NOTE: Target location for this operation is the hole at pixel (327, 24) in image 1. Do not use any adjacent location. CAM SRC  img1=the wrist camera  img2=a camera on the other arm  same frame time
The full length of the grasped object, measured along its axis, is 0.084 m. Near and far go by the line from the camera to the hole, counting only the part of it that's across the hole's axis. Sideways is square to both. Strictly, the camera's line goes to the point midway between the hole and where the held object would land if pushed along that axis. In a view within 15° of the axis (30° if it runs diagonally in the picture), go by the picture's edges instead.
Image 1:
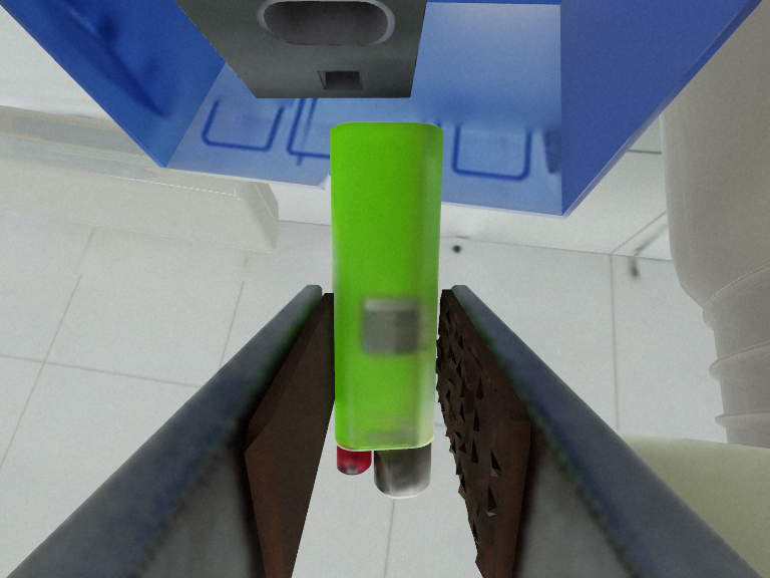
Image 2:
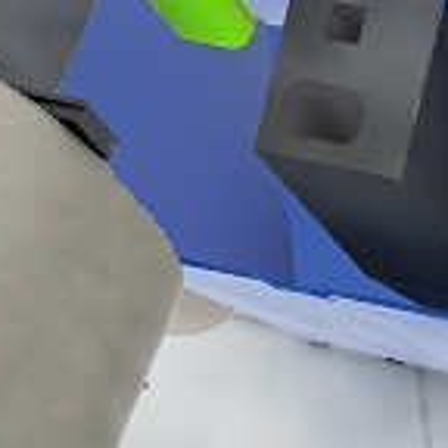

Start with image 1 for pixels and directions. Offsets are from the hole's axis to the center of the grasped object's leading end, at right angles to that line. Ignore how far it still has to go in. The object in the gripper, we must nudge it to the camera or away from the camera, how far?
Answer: Away from the camera, 1 mm.

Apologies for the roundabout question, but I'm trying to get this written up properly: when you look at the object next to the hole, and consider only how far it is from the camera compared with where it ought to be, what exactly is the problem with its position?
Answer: It's too close to the camera

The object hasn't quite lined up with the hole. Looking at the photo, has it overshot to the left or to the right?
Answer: It has overshot to the right.

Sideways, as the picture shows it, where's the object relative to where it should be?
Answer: Too far right
